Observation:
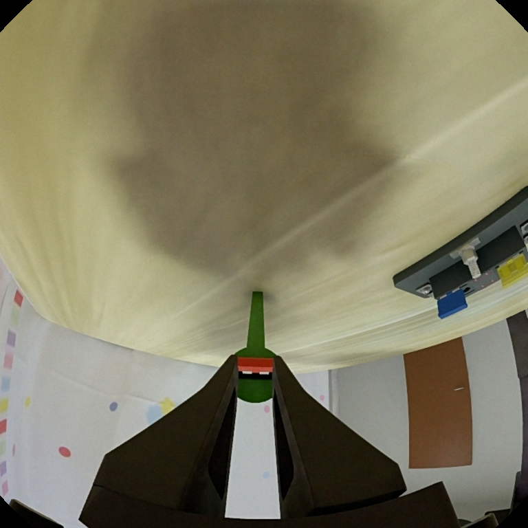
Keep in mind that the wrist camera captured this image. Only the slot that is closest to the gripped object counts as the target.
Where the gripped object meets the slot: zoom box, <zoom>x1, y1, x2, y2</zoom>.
<zoom>200, 330, 300, 430</zoom>
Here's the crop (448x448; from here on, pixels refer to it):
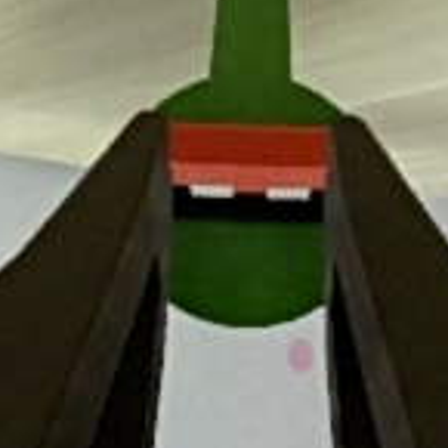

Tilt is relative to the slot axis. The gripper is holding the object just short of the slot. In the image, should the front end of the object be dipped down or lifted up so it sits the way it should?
up

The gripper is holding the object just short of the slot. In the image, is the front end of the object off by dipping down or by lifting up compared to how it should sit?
down

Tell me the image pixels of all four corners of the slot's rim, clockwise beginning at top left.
(166, 172), (328, 177), (327, 223), (164, 217)

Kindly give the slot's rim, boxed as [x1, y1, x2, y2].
[164, 172, 328, 223]

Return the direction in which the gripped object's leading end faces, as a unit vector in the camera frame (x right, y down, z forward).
[-0.02, 0.66, 0.75]

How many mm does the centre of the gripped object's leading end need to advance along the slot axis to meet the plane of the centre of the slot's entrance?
Unclear when looking along the axis: probably 0 to 15 mm. A side view would help.

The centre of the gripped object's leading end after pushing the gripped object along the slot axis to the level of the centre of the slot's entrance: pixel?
(250, 200)

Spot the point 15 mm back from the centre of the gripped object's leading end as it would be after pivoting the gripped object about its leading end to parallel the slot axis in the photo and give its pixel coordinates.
(250, 181)
